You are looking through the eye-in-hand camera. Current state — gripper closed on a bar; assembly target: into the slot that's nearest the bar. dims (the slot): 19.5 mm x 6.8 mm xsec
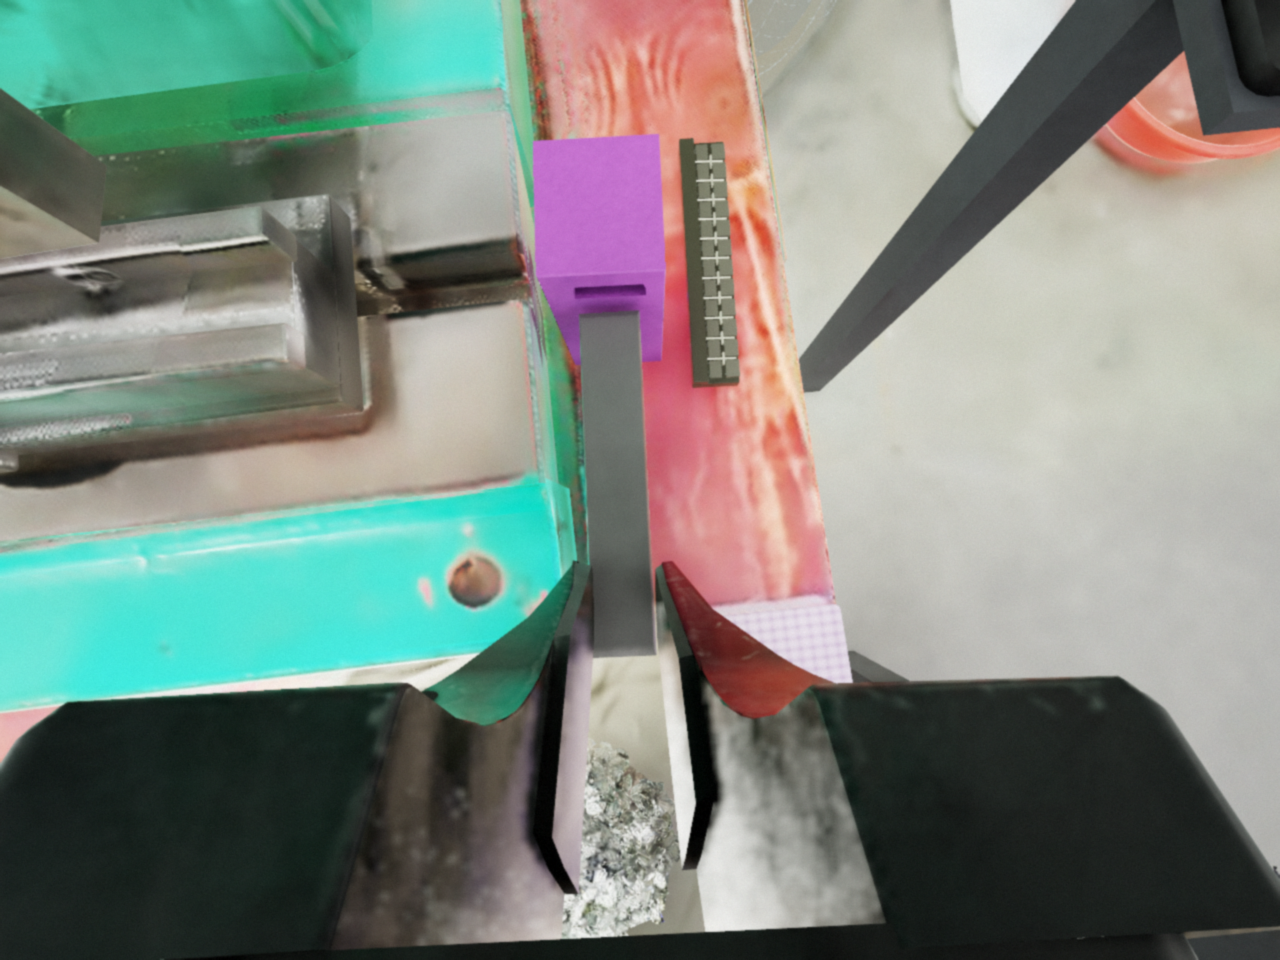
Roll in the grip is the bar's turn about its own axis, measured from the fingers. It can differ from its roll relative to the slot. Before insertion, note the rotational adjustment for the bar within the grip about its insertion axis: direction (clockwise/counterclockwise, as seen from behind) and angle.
Clockwise, 4°
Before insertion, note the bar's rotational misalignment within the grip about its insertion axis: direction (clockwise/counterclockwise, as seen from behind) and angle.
Counterclockwise, 4°
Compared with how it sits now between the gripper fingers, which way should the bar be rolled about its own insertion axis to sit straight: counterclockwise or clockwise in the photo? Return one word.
clockwise
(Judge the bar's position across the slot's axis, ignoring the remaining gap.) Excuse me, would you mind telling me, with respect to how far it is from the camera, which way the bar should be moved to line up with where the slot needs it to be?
Nearer the camera
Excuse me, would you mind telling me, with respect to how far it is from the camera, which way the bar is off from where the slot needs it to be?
Too far from the camera
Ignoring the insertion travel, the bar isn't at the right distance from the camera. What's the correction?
Bring it closer to the camera.
